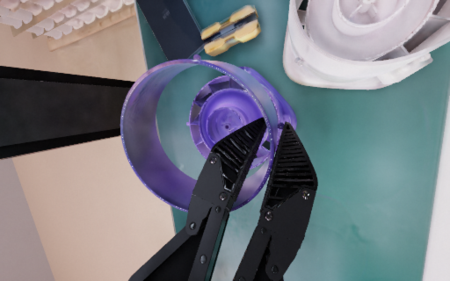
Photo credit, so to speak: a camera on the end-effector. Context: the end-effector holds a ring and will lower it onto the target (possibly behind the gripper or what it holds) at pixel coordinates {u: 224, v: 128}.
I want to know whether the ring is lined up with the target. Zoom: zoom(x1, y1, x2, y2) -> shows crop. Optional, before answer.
zoom(100, 0, 330, 230)
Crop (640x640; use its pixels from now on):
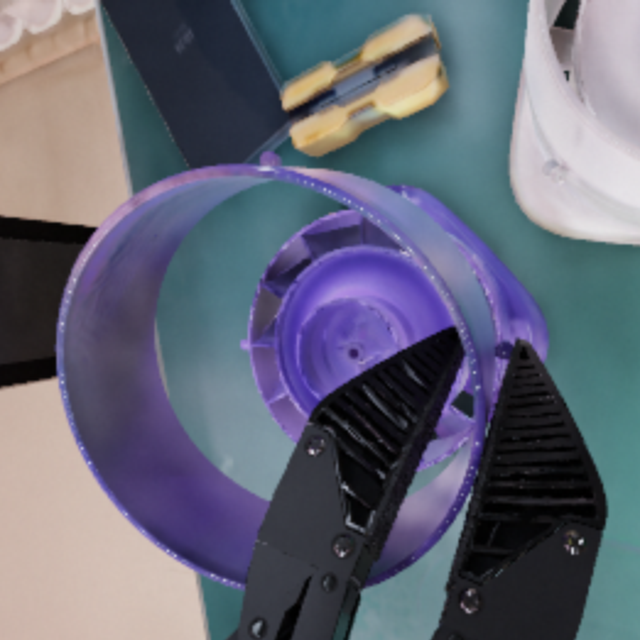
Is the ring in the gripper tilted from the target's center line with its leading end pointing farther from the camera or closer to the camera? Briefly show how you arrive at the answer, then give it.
Leading end at (308, 364)
30 mm back along its center line: (277, 390)
If it were straight, that would be at (261, 380)
The difference has a component of 9.9 px closer to the camera
At about 2.8 px/mm, that's 9.9 / 2.8 = 3.5 mm
Its rear end leans asin(3.5 / 30) = 7° that way, so its leading end points farther from the camera
Final answer: Farther
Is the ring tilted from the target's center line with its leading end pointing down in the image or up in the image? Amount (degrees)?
Up, 8°
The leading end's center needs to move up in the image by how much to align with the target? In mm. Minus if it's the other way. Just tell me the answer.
-2.0
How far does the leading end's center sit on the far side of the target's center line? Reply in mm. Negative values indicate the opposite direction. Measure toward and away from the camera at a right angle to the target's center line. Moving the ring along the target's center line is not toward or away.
-3.5
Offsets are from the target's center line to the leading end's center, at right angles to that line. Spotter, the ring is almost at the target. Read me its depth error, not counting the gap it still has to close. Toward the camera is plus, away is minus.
+3.5 mm
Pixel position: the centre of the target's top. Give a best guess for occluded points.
(345, 356)
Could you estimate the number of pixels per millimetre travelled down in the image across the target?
2.3
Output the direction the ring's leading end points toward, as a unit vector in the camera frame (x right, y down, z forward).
[0.23, -0.31, 0.92]
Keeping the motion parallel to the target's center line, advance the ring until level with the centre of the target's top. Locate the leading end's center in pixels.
(351, 349)
